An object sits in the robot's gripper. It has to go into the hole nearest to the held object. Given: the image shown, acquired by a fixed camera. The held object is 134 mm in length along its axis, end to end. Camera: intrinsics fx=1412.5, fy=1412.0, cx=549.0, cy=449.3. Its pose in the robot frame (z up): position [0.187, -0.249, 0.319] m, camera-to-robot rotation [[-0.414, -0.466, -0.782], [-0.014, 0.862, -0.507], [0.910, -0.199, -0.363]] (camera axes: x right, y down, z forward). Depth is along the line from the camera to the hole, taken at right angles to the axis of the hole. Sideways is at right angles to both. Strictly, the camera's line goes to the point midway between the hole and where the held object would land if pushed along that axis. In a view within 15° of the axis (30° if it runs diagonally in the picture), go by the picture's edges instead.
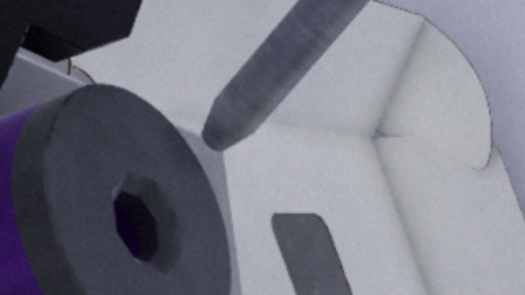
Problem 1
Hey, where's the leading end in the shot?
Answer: (210, 143)
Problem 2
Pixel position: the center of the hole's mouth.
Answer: (147, 223)
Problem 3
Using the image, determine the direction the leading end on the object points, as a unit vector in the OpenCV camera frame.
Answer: [-0.69, 0.64, 0.34]
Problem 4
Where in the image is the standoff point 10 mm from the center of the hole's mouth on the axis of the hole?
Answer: (231, 196)
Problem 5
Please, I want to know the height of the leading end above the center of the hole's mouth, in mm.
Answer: 5.3 mm
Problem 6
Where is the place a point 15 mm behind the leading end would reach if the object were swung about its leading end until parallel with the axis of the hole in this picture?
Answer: (337, 101)
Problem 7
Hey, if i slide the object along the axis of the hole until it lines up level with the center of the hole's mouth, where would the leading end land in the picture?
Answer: (167, 158)
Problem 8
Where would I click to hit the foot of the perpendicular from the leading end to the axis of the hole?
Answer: (191, 208)
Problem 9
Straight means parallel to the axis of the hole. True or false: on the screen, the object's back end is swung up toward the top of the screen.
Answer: True
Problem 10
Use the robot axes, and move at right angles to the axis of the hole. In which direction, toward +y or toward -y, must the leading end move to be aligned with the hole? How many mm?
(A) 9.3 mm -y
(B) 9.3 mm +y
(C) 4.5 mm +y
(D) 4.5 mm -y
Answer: B
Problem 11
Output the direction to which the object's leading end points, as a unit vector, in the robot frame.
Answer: [-0.27, 0.39, -0.88]
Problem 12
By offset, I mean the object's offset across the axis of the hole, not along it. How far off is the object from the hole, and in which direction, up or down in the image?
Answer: 5.4 mm up
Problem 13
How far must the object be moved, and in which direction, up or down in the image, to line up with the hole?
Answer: 5.4 mm down
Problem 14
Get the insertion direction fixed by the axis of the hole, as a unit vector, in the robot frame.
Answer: [0.00, 0.00, -1.00]
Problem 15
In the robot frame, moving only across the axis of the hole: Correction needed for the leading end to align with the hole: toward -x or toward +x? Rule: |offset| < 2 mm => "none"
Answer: none
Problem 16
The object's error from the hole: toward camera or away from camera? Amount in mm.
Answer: Away from camera, 7.6 mm.
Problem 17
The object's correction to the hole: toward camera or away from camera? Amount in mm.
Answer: Toward camera, 7.6 mm.
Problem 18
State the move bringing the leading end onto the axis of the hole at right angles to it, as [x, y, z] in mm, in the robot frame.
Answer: [1.0, 9.3, 0.0]
